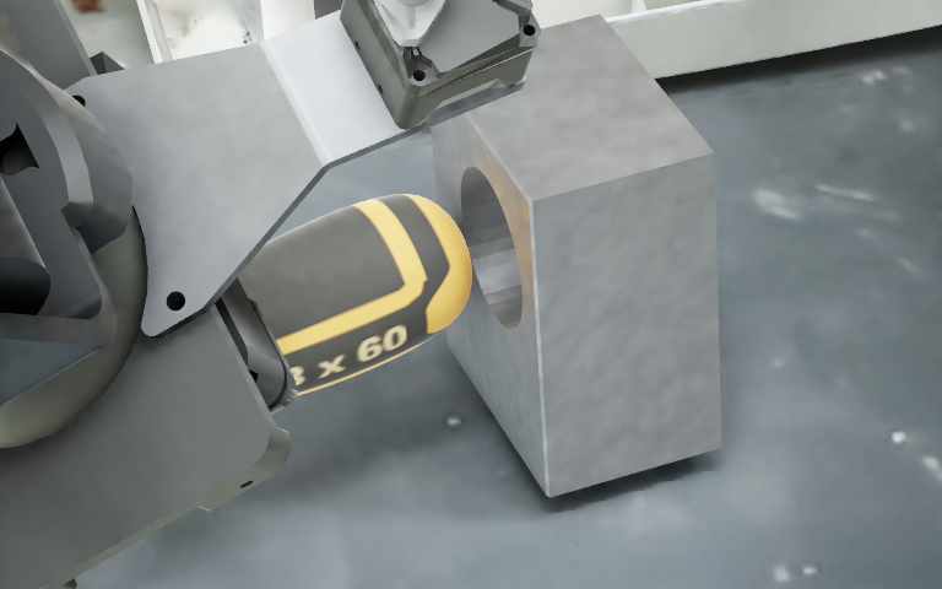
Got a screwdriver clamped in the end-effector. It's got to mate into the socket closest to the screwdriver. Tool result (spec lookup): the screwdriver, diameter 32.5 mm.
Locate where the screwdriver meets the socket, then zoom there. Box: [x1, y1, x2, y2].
[200, 30, 640, 470]
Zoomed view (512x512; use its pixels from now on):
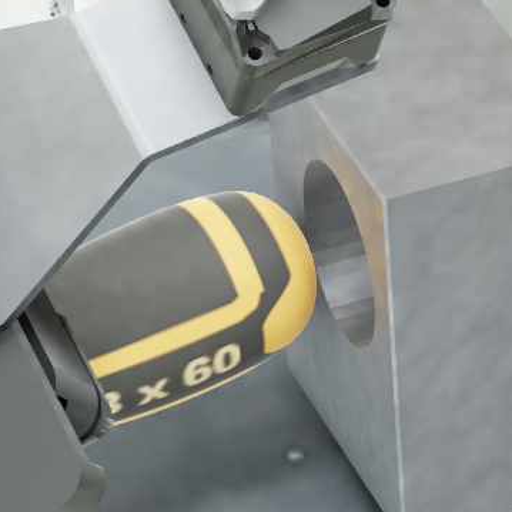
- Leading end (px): [302, 248]
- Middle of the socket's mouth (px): [338, 254]
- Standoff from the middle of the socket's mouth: 1.8 mm
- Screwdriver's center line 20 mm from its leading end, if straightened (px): [196, 276]
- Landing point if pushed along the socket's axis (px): [312, 245]

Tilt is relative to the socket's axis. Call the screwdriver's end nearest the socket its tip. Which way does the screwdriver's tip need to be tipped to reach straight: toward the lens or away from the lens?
Toward the lens, by 3°.

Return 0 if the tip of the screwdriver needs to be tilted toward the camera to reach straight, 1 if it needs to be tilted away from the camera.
0

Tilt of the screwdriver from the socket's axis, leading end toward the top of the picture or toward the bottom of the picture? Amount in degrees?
Up, 8 degrees

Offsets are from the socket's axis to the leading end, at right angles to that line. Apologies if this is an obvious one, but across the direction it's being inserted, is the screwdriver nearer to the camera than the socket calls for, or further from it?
further

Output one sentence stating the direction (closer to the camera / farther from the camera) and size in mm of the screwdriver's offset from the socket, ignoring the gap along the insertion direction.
The screwdriver is 15.2 mm farther from the camera.
